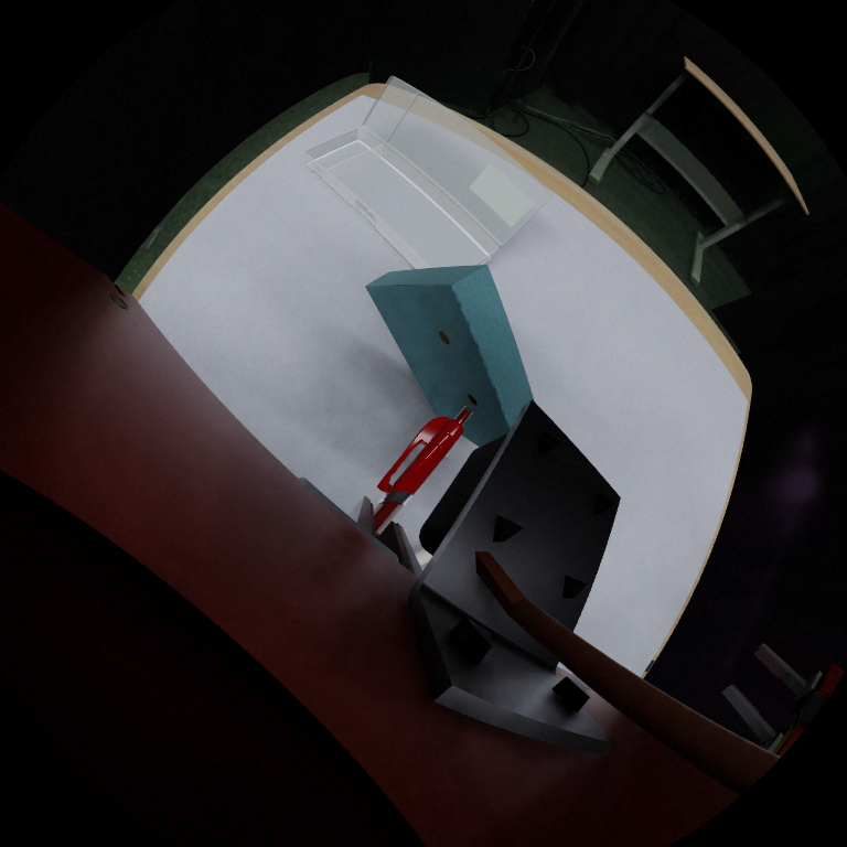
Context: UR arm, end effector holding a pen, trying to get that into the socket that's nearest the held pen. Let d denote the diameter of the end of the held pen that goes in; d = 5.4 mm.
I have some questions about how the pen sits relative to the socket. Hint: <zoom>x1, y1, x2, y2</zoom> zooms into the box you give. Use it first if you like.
<zoom>380, 360, 500, 480</zoom>
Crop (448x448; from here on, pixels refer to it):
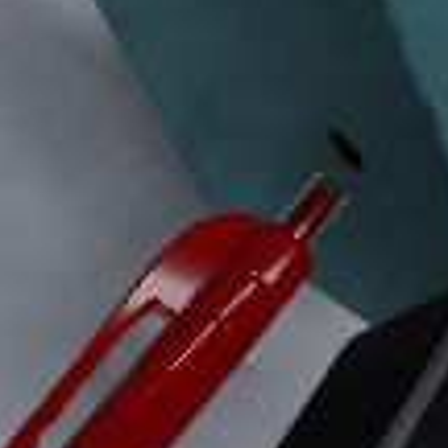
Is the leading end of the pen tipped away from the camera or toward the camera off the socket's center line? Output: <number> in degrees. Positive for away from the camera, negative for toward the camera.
7
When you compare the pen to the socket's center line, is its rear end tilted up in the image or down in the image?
Down
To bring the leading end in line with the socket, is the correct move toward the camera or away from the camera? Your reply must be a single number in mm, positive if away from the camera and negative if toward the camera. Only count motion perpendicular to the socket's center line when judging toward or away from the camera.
1.8
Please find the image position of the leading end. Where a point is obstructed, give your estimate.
(336, 181)
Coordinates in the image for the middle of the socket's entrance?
(346, 150)
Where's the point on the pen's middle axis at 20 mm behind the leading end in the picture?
(250, 287)
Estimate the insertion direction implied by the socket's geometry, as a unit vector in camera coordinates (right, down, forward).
[0.78, -0.60, 0.19]
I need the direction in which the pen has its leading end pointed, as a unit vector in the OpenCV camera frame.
[0.62, -0.73, 0.30]
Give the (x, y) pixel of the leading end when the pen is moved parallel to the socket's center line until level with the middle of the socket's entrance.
(361, 162)
